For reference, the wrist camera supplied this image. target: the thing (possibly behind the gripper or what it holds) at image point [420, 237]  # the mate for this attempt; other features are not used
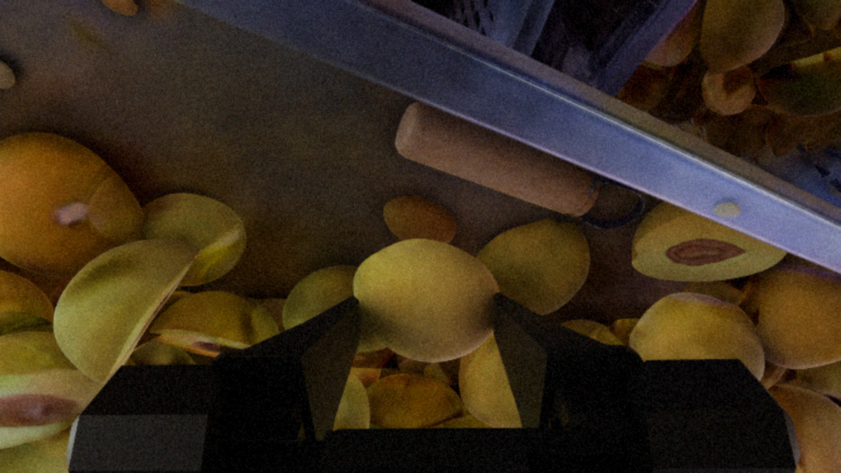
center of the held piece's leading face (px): (427, 295)
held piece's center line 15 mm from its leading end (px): (428, 318)
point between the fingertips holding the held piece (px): (427, 300)
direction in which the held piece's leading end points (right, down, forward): [-0.01, -0.57, 0.82]
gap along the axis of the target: 32.4 mm
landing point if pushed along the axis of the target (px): (425, 245)
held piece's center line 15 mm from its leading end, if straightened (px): (428, 323)

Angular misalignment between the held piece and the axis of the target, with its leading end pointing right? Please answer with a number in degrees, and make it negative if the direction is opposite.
0

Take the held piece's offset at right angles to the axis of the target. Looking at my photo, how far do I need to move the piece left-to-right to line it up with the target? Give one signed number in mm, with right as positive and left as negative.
-2.5 mm

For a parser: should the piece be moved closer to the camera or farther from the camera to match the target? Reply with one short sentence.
It should be moved closer to the camera.

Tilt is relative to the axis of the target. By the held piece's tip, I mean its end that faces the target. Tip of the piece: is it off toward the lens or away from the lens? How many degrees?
Away from the lens, 11°
